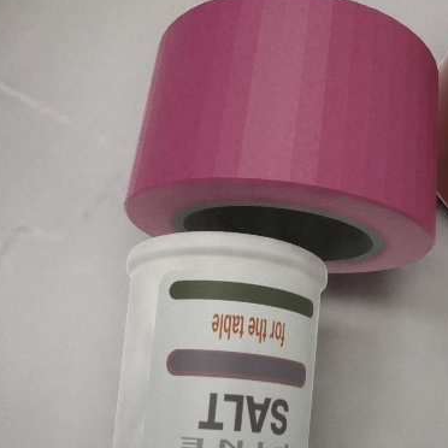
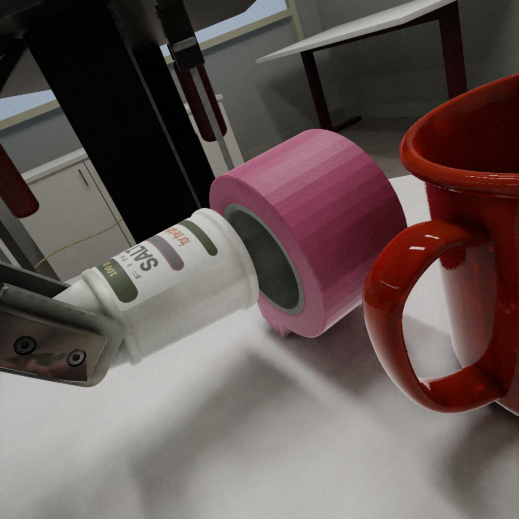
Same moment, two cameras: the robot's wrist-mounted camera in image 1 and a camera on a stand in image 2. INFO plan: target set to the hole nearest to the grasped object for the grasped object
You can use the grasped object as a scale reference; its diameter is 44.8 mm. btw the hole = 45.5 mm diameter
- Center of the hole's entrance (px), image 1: (277, 237)
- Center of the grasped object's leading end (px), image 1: (229, 263)
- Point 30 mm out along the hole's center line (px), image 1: (262, 366)
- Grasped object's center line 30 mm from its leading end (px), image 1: (214, 403)
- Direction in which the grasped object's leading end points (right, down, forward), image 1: [0.07, -0.91, 0.42]
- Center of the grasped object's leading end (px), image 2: (227, 257)
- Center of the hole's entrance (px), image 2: (261, 260)
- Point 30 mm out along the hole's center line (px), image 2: (197, 301)
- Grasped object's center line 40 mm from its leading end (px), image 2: (137, 306)
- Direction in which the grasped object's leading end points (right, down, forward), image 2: [0.79, -0.45, 0.42]
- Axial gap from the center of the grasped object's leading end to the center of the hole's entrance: 8.8 mm
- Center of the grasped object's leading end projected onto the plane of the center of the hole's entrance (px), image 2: (244, 247)
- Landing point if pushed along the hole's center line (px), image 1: (234, 226)

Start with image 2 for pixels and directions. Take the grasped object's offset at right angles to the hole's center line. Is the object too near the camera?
No

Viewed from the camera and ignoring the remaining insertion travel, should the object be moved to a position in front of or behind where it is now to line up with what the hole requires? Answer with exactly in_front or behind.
in_front

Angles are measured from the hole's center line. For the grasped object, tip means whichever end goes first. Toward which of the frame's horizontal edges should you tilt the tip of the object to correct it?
Toward the top edge

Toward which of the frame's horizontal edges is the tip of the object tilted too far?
Toward the bottom edge

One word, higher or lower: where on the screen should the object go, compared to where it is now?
lower

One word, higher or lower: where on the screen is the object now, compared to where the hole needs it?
higher

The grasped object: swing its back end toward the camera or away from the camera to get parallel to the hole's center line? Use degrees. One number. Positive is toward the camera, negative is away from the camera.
-4
